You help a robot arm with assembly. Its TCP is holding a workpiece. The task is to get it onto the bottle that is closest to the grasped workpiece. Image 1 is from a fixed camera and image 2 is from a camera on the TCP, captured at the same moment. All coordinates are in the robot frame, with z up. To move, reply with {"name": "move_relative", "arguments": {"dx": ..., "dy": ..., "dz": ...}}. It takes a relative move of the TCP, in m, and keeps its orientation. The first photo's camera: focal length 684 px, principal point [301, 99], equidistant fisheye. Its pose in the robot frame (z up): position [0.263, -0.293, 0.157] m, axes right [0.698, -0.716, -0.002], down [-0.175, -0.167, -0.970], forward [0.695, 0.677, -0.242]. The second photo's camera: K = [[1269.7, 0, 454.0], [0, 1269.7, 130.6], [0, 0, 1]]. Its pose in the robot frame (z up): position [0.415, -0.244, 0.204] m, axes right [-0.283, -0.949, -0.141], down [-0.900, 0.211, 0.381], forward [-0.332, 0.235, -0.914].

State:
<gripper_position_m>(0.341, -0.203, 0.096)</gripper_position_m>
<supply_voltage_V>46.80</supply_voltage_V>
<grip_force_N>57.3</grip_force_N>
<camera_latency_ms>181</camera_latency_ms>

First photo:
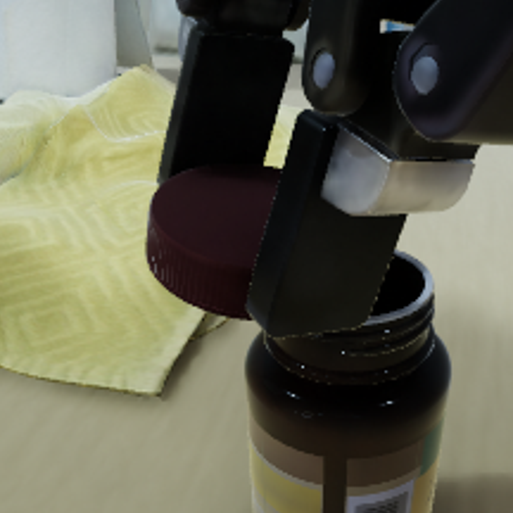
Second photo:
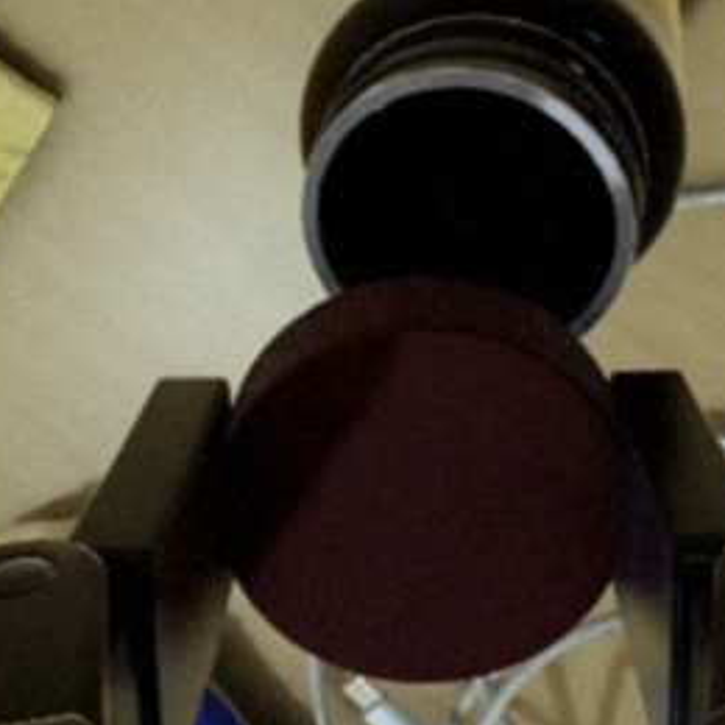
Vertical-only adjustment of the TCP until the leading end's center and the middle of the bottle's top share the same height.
{"name": "move_relative", "arguments": {"dx": 0.000, "dy": 0.000, "dz": -0.010}}
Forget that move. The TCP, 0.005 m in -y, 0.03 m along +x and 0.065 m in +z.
{"name": "move_relative", "arguments": {"dx": 0.030, "dy": -0.005, "dz": 0.065}}
